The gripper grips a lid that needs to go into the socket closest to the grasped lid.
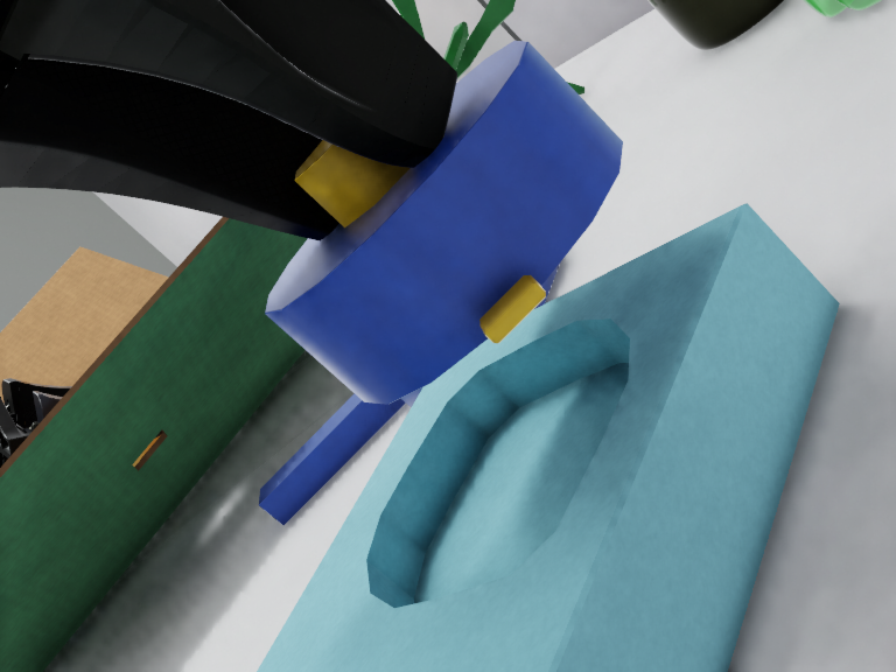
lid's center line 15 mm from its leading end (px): (433, 215)
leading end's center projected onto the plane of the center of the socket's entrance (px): (576, 353)
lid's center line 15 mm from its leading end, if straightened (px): (433, 216)
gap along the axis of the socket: 26.2 mm
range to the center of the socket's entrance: 23.1 cm
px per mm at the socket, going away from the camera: 1.9
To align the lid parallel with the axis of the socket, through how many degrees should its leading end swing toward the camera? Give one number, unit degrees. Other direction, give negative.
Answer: -1
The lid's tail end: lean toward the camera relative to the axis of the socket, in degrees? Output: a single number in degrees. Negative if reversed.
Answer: -1
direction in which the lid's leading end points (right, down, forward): [0.71, 0.66, 0.26]
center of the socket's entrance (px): (491, 454)
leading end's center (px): (487, 267)
